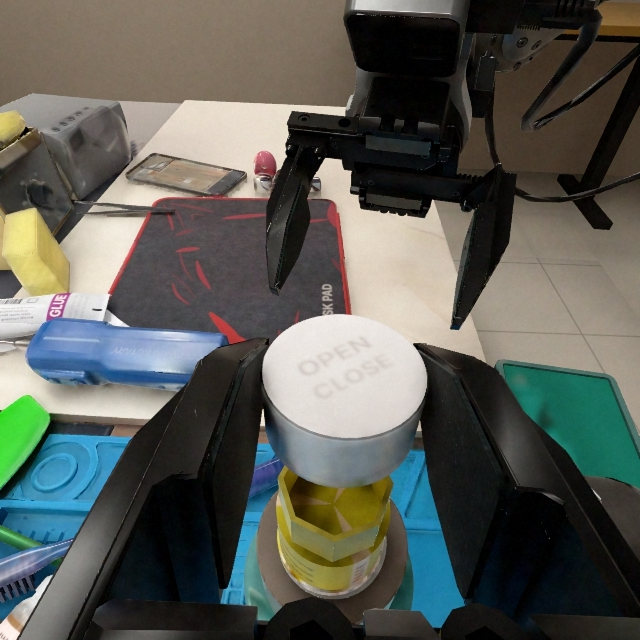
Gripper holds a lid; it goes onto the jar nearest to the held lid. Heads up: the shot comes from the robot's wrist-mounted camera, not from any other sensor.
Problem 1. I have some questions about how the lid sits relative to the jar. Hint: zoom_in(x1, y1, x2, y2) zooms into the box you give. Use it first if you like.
zoom_in(200, 340, 460, 600)
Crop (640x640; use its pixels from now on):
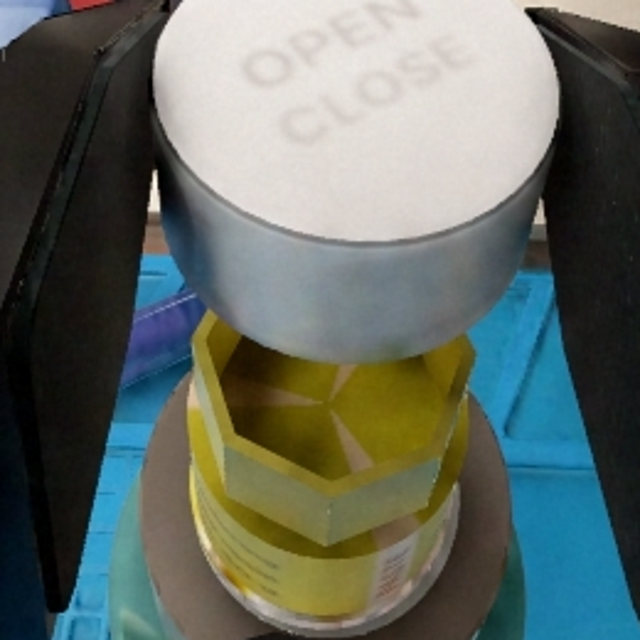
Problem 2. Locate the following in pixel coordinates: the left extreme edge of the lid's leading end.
(163, 170)
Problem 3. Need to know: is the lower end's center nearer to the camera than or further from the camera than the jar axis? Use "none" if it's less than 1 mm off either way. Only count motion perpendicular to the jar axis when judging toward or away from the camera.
Further
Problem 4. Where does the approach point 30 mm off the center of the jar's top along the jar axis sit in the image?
(348, 184)
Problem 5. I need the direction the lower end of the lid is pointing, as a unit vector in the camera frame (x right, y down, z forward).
[-0.02, 0.75, 0.66]
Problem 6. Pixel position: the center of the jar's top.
(333, 345)
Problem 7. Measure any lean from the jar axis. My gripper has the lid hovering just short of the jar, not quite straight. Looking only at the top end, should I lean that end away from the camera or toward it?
Toward the camera.
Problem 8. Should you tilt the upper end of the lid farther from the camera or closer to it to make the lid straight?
closer
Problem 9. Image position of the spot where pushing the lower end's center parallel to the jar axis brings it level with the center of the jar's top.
(333, 313)
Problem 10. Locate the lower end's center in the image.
(344, 189)
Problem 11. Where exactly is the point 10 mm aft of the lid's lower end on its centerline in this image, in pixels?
(350, 121)
